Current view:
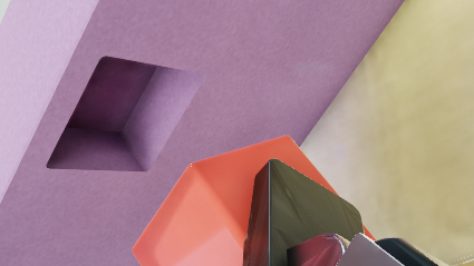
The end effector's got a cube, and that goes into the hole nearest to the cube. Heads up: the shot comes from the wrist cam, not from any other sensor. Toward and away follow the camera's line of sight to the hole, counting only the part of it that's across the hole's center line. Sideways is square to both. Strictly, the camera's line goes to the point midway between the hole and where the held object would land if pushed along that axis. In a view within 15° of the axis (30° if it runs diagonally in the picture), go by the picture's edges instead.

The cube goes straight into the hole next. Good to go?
No. Tilt the cube's rear end 13 degrees toward the viewer, pivoting on its leading end. Turn it 11 degrees clockwise, as seen from its rear end. Move the cube 5.3 mm to the left. Then guide it straight in.
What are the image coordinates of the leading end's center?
(208, 190)
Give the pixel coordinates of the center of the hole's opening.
(127, 120)
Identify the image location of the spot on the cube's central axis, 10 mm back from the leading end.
(236, 229)
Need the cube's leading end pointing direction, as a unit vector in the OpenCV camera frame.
[-0.54, -0.72, 0.45]
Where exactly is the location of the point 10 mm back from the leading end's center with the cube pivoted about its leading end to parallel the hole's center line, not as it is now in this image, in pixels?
(235, 225)
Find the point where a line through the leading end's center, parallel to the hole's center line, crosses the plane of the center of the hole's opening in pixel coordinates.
(146, 107)
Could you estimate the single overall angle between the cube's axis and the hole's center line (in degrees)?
13
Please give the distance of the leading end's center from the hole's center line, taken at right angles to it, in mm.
5.3
